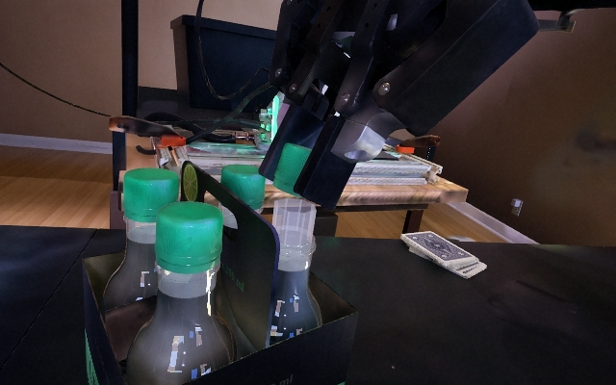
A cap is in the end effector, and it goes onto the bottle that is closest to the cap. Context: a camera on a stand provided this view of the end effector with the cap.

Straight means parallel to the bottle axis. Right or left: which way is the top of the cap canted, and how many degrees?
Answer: Right, 10 degrees
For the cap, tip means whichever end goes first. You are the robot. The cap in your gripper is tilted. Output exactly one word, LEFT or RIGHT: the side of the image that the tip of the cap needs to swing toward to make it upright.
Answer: RIGHT
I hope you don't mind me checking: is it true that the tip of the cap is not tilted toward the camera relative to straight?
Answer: No
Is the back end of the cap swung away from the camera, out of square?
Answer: Yes
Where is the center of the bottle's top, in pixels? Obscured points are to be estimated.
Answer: (295, 205)
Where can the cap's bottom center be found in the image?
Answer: (298, 192)
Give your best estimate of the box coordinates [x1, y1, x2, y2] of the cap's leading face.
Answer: [272, 183, 323, 201]
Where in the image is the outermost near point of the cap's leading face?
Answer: (298, 197)
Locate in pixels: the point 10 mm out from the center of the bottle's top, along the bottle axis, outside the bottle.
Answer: (298, 185)
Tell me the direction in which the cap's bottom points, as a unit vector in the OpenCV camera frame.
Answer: [-0.30, 0.94, 0.16]
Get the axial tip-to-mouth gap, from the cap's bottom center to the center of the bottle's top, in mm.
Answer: 6.9 mm
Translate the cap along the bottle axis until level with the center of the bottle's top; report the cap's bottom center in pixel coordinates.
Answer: (296, 205)
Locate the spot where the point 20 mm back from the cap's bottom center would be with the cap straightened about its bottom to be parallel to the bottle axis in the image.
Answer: (303, 151)
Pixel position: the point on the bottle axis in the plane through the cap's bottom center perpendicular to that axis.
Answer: (297, 192)
